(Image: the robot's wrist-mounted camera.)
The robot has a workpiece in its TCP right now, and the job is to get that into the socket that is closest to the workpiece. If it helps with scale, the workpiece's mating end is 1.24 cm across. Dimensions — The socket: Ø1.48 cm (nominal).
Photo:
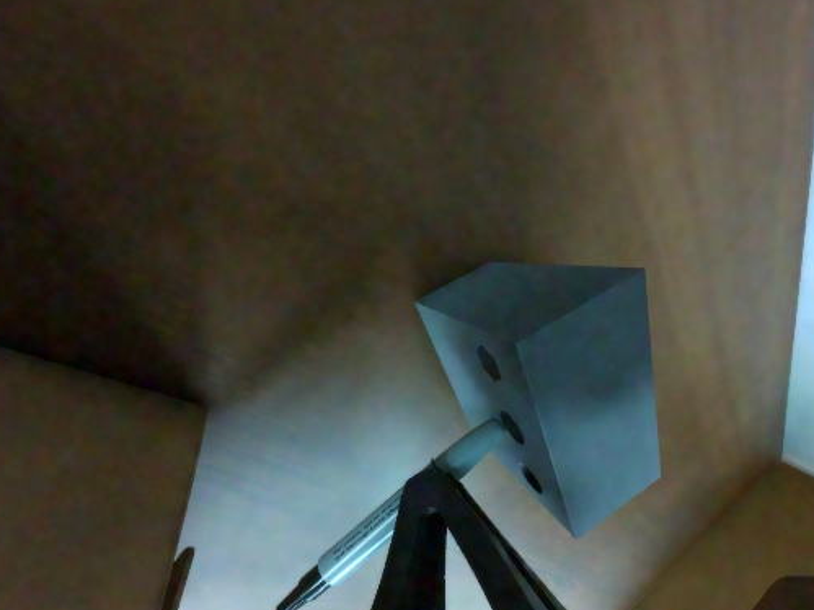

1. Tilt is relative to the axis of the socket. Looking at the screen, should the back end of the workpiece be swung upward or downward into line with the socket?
upward
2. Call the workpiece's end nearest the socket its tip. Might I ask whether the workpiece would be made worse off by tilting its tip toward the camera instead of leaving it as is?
Yes
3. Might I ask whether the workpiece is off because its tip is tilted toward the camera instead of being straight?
Yes
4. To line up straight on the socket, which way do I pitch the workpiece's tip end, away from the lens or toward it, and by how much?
Away from the lens, 14°
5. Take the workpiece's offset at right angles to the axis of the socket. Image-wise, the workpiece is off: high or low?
High
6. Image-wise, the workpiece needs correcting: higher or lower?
Lower
